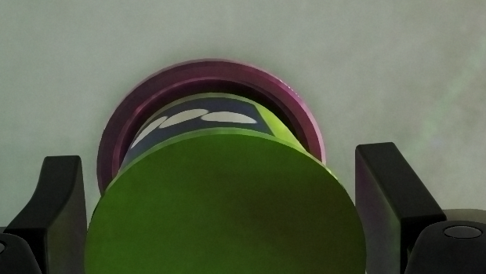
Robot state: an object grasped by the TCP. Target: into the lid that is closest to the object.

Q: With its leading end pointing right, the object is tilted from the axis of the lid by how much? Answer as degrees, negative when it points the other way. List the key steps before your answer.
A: Leading end at [212, 169]
30 mm back along its center line: [213, 224]
If it were straight, that would be at [217, 215]
The difference has a component of 4.7 px left
At about 5.38 px/mm, that's 4.7 / 5.38 = 0.9 mm
Its back end leans asin(0.9 / 30) = 2° that way, so its leading end points right
Answer: +2
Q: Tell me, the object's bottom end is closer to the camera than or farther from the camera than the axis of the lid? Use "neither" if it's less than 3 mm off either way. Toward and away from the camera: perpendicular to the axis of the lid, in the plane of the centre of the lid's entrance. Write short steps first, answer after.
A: Leading end at [212, 169], lid at [211, 169]
Gap along the axis ≈ 2.8 mm
Pushed straight in, it lands at [212, 165]
Its miss has a component of 3.3 px closer to the camera
Scale that way ≈ 4.37 px/mm
Offset = 3.3 / 4.37 = 0.8 mm
Answer: neither
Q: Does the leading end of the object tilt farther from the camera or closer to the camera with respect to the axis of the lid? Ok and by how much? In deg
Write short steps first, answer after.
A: Leading end at [212, 169]
30 mm back along its center line: [213, 224]
If it were straight, that would be at [217, 215]
The difference has a component of 9.0 px farther from the camera
At about 5.16 px/mm, that's 9.0 / 5.16 = 1.7 mm
Its back end leans asin(1.7 / 30) = 3° that way, so its leading end points closer to the camera
Answer: Closer, 3°
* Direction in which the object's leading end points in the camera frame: [0.01, -0.21, 0.98]
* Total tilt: 4°
